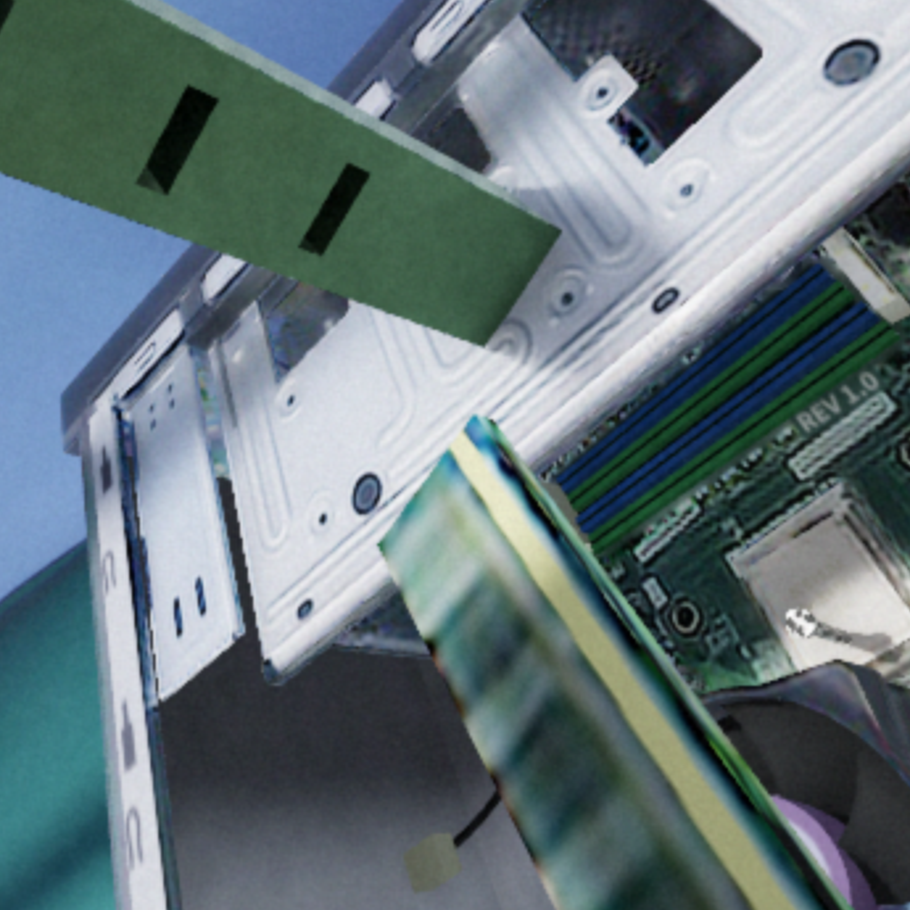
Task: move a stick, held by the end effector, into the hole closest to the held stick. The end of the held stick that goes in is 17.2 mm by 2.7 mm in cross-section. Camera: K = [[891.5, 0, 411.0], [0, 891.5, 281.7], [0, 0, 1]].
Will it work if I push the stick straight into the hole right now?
No. Swing the stick's rear end 4° to the right, pivoting on its leading end. Move the stick 2.0 mm to the right and 3.9 mm toward the bottom of the picture. Then guide it straight in.
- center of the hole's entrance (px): (177, 141)
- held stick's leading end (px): (433, 482)
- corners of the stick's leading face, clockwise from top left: (474, 413), (493, 419), (396, 547), (375, 543)
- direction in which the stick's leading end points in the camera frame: [-0.40, -0.52, 0.76]
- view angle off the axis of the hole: 26°
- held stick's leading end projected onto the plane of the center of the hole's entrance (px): (163, 124)
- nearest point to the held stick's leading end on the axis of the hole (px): (450, 503)
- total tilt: 5°
